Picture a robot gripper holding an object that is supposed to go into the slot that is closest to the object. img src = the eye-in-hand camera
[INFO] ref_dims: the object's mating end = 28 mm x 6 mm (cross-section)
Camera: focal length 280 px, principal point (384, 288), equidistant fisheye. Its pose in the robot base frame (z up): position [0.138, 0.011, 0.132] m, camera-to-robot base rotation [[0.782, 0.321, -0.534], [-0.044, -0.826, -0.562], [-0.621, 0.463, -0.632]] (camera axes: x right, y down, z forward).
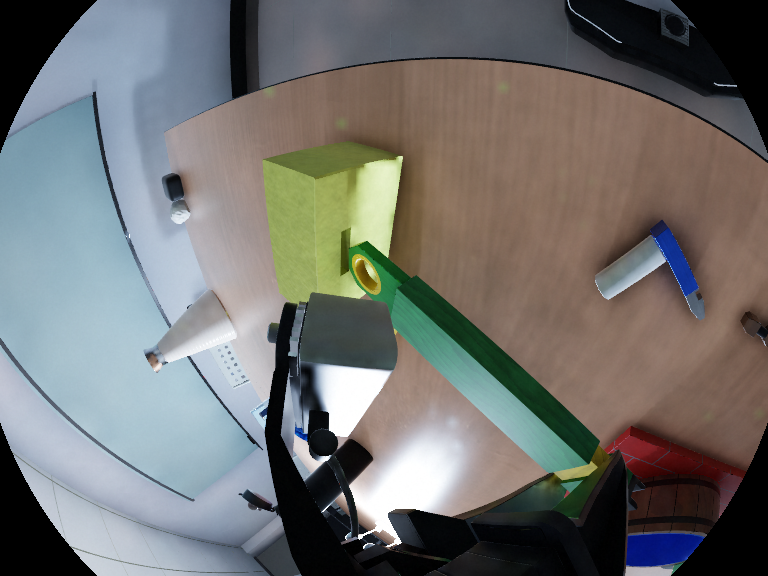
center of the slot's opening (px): (345, 252)
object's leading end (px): (353, 255)
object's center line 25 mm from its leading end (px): (385, 285)
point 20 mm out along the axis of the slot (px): (373, 269)
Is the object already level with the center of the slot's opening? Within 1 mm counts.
no
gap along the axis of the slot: 7.2 mm
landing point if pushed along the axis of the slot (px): (343, 250)
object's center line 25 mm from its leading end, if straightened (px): (391, 278)
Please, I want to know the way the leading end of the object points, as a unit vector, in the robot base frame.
[-0.94, 0.30, -0.14]
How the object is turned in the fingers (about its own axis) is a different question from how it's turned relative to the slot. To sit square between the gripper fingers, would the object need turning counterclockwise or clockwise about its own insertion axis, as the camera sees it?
Clockwise
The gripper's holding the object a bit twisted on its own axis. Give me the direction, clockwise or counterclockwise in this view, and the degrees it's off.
Counterclockwise, 9°
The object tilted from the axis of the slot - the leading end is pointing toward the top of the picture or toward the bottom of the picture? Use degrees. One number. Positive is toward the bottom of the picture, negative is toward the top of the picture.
-10
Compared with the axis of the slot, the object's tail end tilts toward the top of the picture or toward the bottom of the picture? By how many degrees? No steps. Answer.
down, 10°
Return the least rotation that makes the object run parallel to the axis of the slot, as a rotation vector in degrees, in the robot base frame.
[2, 8, 6]
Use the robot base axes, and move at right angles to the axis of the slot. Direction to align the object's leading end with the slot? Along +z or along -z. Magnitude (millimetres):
-z, 1.8 mm
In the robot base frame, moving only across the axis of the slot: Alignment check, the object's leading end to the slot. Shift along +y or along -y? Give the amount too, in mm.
-y, 2.5 mm
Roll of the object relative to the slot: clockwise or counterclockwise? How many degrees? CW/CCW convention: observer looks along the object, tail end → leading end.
counterclockwise, 8°
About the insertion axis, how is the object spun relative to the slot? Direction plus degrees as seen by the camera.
CCW 8°
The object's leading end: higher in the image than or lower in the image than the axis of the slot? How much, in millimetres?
higher, 0.6 mm
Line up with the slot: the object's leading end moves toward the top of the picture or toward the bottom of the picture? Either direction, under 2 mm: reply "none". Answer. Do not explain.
none
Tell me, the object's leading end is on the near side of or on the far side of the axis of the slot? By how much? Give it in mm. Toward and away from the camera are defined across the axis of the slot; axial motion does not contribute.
near side, 3.0 mm
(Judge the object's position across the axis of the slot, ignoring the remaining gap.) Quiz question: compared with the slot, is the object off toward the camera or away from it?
Toward it
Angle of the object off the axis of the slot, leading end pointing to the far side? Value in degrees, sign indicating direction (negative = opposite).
1
